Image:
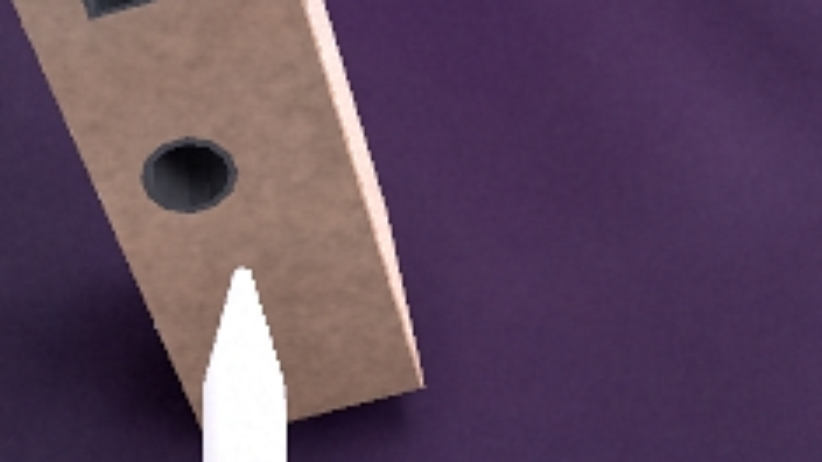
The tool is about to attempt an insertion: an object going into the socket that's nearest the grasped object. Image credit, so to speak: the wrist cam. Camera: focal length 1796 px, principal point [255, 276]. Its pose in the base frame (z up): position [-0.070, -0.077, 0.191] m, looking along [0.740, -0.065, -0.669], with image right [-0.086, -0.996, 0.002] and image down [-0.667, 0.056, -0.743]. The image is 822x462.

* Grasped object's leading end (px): [242, 269]
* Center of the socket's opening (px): [189, 176]
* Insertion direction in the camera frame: [-0.09, -0.67, 0.74]
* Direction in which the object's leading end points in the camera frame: [-0.02, -0.82, 0.58]
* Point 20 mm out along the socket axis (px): [199, 284]
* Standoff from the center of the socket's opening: 25 mm
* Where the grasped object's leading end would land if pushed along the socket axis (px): [225, 132]
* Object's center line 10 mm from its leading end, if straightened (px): [249, 331]
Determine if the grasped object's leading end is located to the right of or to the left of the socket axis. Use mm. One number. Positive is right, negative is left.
+5
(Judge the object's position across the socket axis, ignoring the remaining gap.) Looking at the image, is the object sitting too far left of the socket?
No
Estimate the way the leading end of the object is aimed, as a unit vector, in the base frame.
[0.97, -0.07, 0.22]
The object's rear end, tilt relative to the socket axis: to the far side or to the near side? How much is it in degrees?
Far side, 13°
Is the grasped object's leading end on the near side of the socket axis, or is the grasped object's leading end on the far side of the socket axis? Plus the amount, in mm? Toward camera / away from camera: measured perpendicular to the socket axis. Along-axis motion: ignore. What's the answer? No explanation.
Near side, 6 mm
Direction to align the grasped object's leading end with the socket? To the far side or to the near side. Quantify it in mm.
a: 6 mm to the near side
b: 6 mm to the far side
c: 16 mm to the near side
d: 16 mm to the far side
b
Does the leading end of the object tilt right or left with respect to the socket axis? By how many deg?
Right, 5°
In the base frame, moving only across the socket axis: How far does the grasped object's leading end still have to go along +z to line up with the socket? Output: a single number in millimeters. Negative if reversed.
-6
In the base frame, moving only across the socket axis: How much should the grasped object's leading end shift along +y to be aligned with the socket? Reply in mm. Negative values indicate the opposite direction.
+5
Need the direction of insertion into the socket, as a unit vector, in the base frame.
[1.00, 0.00, 0.00]
